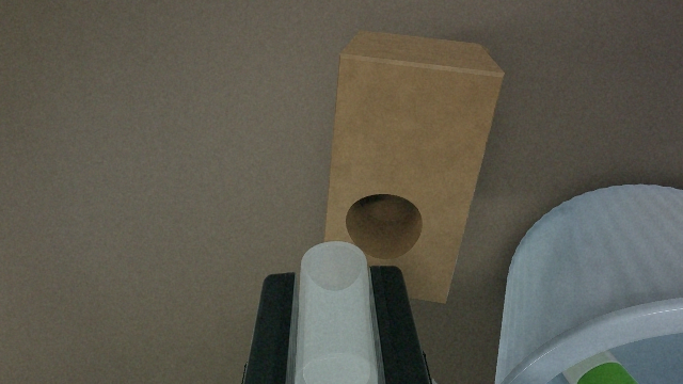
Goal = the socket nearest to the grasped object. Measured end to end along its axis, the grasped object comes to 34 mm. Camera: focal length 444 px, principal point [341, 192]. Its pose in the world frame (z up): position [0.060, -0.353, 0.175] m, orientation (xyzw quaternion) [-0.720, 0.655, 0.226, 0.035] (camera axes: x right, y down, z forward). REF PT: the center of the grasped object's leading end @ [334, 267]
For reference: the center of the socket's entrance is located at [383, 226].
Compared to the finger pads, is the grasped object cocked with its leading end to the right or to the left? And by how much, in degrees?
0 deg

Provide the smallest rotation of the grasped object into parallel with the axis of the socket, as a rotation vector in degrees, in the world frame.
[-10, 0, -2]

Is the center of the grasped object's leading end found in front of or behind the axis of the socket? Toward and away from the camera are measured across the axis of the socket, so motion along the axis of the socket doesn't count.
behind

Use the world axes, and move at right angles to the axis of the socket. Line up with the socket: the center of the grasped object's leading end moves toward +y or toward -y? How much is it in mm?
-y, 11.3 mm

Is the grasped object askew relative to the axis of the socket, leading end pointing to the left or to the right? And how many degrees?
left, 10 deg

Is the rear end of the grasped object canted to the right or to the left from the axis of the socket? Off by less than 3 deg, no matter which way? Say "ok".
right

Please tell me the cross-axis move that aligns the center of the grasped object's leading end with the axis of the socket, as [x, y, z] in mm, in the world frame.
[10.8, -11.3, -0.7]

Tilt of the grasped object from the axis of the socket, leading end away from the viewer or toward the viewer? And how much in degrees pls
away, 2 deg

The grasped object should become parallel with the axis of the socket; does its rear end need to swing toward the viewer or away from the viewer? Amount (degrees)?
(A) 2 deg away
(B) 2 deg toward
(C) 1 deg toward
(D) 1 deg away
A

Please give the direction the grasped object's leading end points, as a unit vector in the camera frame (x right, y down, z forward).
[-0.03, -0.44, 0.90]

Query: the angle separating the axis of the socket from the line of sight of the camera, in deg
31 deg

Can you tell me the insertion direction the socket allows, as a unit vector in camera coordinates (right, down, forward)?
[0.14, -0.44, 0.88]

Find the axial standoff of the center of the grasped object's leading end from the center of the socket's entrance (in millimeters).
2.6 mm

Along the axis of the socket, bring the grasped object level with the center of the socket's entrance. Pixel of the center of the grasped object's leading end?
[335, 261]

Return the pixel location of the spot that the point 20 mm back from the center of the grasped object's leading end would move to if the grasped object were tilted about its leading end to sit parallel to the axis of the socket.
[318, 327]
